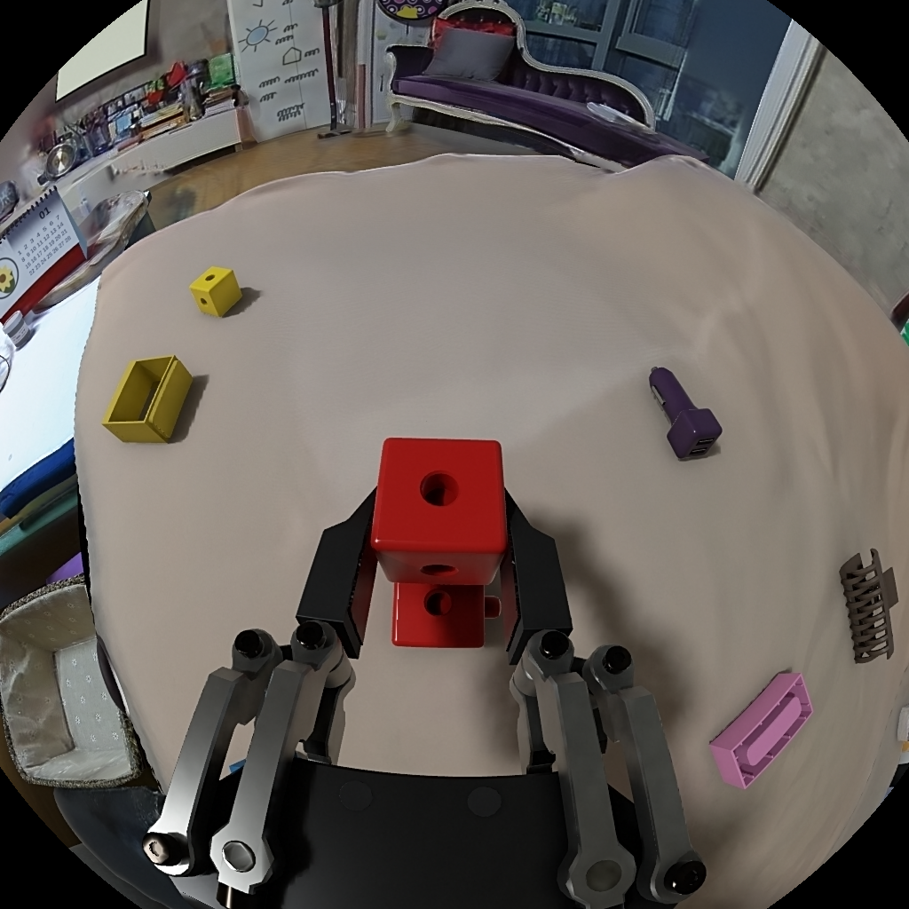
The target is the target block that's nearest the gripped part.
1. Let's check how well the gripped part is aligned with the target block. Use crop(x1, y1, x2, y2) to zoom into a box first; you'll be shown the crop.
crop(320, 370, 620, 670)
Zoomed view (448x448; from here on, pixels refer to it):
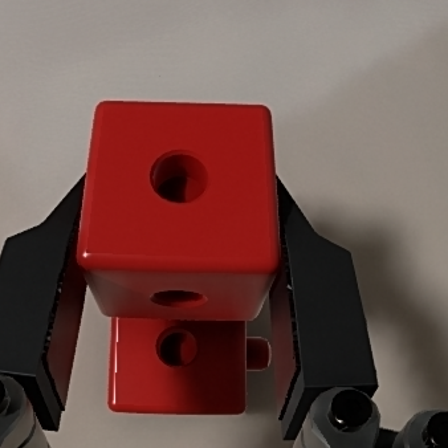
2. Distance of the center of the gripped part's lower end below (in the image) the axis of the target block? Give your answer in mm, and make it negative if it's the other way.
-3.1
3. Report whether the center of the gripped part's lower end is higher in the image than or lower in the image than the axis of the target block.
Higher
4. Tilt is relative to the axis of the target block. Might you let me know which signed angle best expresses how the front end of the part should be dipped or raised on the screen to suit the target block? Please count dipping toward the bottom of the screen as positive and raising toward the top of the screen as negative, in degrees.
-6°
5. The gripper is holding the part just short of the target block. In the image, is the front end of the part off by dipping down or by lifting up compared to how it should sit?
down
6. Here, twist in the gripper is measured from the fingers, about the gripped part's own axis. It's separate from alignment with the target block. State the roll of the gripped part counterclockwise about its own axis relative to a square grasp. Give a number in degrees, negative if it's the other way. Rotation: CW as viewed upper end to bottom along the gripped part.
1
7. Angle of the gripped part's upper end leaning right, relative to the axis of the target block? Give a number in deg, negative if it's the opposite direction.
0
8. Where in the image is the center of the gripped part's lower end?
[180, 249]
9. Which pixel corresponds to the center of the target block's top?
[180, 280]
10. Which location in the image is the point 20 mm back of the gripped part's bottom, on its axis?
[180, 212]
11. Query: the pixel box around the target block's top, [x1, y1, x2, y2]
[109, 159, 246, 412]
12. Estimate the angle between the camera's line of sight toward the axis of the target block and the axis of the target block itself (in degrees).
13
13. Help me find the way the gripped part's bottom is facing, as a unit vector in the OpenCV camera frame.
[-0.03, 0.57, 0.82]
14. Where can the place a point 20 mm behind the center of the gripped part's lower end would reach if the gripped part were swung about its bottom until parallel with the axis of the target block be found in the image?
[180, 221]
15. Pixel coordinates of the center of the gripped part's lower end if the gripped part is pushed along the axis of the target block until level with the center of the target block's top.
[180, 268]
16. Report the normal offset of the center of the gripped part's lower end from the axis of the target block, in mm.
3.1
